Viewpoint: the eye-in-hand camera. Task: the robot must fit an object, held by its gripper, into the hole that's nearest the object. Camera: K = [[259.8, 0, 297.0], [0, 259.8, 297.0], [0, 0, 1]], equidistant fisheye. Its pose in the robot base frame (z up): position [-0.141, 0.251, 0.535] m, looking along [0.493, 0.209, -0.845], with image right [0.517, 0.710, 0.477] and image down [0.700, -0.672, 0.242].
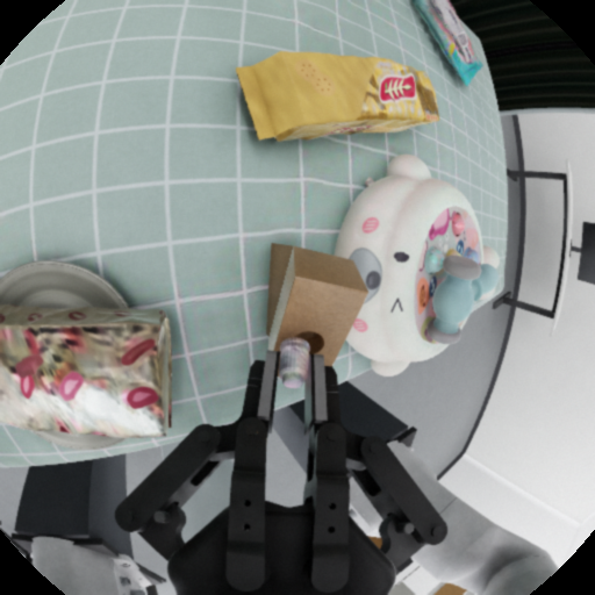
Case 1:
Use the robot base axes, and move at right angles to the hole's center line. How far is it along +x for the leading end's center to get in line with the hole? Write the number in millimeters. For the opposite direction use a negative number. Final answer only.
4.8
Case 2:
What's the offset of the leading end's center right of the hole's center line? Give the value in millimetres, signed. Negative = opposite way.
-7.2
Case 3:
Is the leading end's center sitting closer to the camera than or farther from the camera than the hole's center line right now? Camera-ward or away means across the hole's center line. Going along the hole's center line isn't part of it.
Closer
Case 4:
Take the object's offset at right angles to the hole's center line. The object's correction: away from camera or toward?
Away from the camera.
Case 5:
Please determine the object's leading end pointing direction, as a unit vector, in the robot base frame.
[-0.03, 0.61, -0.79]
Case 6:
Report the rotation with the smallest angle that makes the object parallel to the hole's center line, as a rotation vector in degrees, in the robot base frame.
[-6, -1, -1]
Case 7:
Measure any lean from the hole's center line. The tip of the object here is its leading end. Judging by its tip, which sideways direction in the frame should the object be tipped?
Left
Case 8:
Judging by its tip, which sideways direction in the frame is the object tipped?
Right
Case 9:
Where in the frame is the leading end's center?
[295, 346]
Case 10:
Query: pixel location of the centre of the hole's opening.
[307, 343]
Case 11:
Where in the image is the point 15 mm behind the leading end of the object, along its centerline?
[293, 368]
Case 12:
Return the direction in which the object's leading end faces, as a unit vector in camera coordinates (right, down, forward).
[0.04, -0.62, 0.78]
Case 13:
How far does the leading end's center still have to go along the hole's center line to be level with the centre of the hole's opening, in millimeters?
3.1 mm
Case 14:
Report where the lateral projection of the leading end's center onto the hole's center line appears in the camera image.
[308, 347]
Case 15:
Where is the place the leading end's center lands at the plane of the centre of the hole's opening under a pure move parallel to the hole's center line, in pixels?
[294, 342]
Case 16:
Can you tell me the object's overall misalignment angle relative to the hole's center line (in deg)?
6
